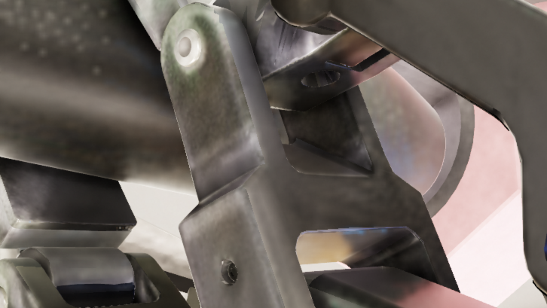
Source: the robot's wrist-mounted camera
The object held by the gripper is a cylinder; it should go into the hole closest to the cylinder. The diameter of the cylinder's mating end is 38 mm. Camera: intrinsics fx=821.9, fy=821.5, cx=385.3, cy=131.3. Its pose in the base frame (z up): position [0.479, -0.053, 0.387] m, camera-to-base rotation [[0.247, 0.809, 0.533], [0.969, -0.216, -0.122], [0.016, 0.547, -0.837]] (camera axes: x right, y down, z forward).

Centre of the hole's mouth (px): [393, 136]
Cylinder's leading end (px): [406, 153]
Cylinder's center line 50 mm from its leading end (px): [237, 99]
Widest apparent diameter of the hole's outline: 168 px
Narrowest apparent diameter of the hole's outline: 122 px
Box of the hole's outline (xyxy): [334, 56, 460, 220]
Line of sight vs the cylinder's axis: 42 deg
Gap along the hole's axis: 4.3 mm
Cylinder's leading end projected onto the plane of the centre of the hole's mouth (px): [418, 156]
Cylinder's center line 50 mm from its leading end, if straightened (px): [237, 103]

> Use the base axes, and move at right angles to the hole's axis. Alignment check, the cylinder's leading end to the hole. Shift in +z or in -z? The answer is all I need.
-z

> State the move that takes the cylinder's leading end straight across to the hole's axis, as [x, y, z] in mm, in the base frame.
[-1.7, -5.5, -8.3]

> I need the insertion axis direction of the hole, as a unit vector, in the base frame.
[0.72, 0.51, -0.48]

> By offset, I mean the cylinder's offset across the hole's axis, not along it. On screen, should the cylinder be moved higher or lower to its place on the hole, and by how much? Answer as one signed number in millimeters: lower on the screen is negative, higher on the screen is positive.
+2.9 mm

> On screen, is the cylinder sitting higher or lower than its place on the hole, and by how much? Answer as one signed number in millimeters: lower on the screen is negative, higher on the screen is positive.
-2.9 mm

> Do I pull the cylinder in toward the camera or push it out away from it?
Push it out away from the camera, 9.7 mm.

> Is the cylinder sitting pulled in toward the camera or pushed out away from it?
Pulled in toward the camera, 9.7 mm.

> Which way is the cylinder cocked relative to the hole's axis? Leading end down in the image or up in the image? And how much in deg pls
Down, 1 deg
